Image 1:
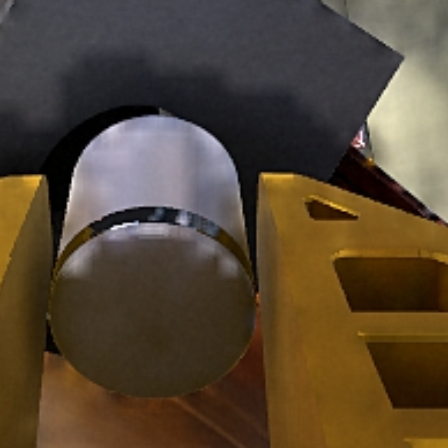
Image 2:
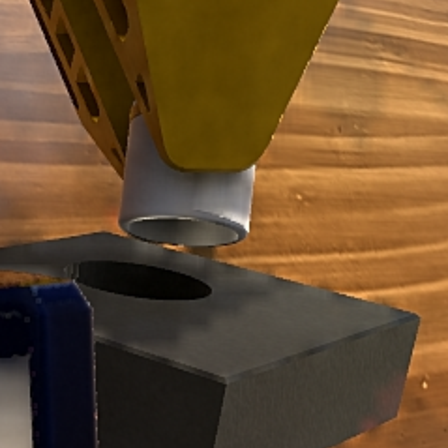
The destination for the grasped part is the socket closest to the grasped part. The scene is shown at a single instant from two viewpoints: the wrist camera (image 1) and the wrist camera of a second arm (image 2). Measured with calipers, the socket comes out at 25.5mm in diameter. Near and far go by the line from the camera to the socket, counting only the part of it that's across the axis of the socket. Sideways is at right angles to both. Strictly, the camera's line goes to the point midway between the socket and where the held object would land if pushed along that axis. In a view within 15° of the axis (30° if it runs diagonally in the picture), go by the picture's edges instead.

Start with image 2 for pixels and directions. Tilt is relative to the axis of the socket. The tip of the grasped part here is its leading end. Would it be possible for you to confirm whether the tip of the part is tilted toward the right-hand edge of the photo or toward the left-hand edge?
It is tilted toward the right-hand edge.
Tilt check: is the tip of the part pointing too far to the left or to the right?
right
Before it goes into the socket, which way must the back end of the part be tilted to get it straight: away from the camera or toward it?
The back end must be tilted 25° toward the camera.
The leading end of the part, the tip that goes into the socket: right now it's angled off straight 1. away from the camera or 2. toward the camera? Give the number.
2
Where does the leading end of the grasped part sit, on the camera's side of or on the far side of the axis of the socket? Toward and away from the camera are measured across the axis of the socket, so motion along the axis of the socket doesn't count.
Camera's side
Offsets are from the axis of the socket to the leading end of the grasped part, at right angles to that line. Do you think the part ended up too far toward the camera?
Yes
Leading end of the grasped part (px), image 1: (155, 185)
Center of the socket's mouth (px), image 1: (117, 186)
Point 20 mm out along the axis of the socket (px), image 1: (179, 280)
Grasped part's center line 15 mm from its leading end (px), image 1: (153, 269)
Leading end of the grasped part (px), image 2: (181, 232)
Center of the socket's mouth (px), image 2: (137, 279)
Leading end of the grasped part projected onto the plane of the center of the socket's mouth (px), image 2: (172, 286)
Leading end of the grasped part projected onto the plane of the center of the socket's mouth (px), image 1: (127, 147)
